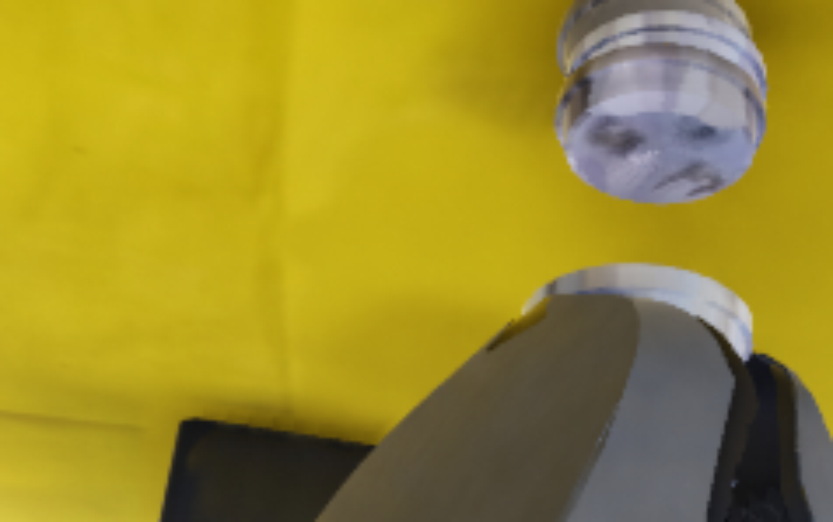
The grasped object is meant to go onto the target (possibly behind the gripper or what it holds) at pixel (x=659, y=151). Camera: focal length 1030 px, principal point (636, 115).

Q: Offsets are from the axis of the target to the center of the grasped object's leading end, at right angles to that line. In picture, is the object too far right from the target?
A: No

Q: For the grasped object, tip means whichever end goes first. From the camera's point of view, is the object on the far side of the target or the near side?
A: The far side

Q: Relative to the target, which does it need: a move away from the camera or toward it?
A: toward
